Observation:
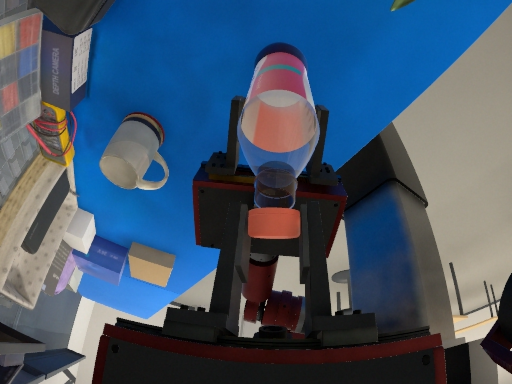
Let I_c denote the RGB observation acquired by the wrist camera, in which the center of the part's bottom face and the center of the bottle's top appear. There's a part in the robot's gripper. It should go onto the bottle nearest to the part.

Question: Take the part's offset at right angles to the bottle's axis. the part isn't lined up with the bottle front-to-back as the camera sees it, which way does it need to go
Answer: back, away from the camera

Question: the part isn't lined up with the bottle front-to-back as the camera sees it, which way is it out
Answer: forward, toward the camera

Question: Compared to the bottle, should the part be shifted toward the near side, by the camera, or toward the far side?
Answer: Toward the far side, 4 mm.

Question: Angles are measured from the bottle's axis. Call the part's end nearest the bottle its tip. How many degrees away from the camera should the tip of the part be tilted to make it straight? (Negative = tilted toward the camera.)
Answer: 26°

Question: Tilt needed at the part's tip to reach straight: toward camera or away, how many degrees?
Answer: Away, 26°

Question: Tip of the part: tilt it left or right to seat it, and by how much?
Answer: Right by 2°
